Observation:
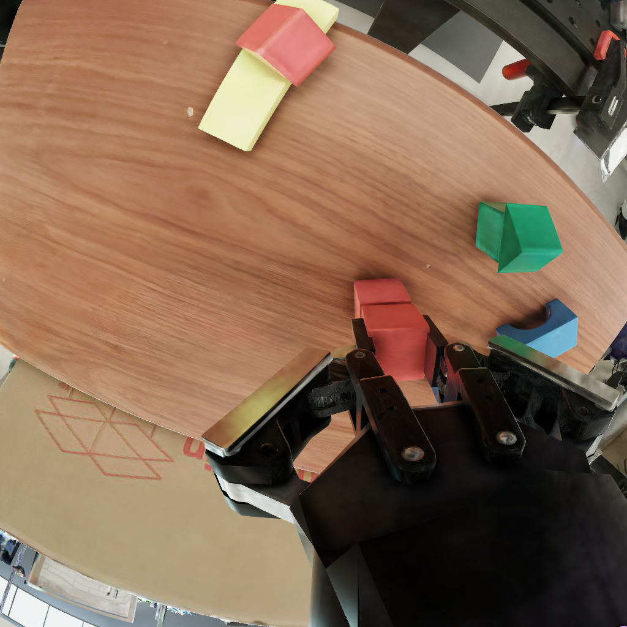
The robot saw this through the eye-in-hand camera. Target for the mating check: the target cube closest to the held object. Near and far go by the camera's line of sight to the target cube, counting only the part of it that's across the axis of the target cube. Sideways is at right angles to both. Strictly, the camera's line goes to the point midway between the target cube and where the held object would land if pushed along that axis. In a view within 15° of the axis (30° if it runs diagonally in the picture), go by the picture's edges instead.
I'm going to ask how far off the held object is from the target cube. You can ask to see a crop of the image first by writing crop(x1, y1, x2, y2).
crop(330, 270, 460, 400)
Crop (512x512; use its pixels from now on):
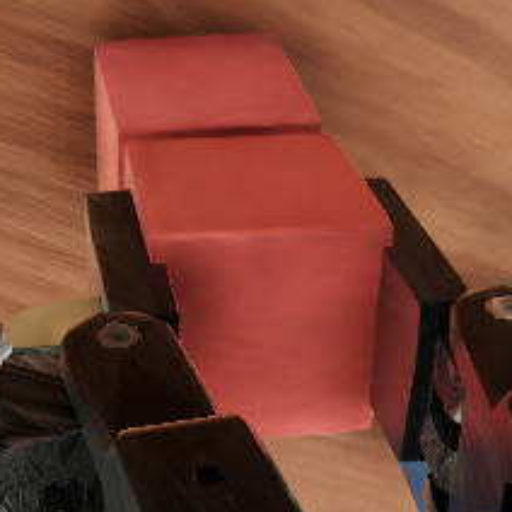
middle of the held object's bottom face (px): (226, 231)
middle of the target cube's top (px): (218, 218)
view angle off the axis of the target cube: 35°
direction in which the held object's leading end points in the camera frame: [0.03, -0.38, 0.93]
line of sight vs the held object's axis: 27°
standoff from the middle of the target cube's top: 2.9 mm
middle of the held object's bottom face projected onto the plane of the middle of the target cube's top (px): (222, 219)

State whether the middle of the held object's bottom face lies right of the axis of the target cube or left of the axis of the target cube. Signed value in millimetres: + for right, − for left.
0.3

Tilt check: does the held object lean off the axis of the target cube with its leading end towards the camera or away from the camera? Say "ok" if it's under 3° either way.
away

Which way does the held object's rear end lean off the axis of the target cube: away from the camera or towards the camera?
towards

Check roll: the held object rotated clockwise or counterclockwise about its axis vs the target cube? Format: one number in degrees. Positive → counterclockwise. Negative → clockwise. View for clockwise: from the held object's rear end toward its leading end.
-1
